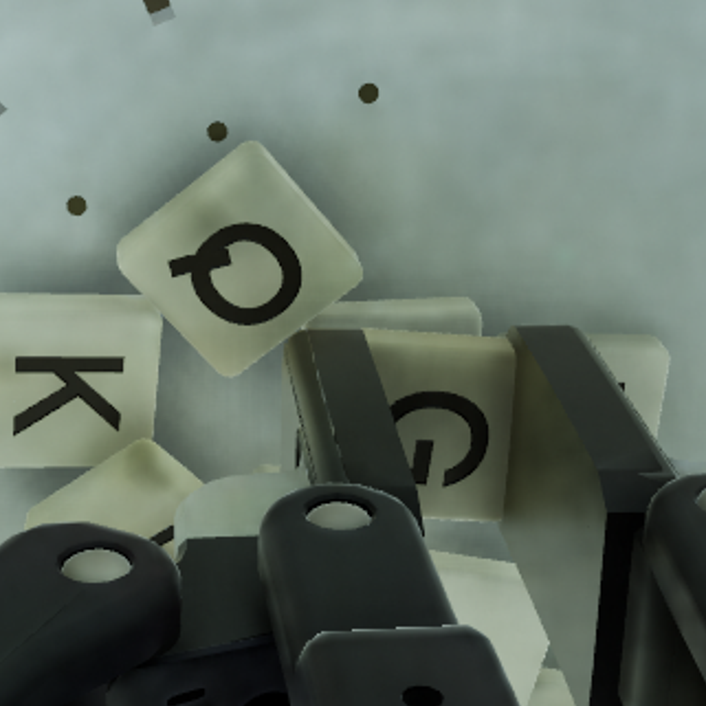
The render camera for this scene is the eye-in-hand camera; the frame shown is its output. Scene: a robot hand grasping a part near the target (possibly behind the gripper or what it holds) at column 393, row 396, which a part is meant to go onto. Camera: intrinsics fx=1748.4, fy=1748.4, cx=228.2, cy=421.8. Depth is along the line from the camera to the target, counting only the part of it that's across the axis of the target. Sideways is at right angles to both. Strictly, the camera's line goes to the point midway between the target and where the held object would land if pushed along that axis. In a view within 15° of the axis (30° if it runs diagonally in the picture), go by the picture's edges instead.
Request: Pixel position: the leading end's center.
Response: [423, 417]
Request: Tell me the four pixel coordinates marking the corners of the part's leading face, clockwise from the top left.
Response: [344, 324], [531, 337], [499, 504], [319, 494]
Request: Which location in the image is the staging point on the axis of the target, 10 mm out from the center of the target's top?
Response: [410, 437]
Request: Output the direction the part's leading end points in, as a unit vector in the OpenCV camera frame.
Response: [-0.07, -0.44, 0.90]
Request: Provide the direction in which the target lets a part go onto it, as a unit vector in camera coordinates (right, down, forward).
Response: [-0.09, -0.43, 0.90]
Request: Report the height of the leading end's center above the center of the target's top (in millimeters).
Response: 10.5
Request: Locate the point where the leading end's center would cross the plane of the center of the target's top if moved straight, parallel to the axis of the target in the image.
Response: [405, 375]
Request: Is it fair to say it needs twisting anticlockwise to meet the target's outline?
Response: Yes
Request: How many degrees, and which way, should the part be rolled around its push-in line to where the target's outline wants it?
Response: 6.8° counterclockwise.
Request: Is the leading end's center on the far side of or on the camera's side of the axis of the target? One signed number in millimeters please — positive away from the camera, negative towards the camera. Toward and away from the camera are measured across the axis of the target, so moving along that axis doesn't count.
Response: -1.8
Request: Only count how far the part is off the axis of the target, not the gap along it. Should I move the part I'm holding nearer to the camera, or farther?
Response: I should move it farther.
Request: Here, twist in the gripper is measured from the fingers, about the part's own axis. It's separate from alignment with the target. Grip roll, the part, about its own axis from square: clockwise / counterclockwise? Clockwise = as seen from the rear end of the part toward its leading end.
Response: clockwise
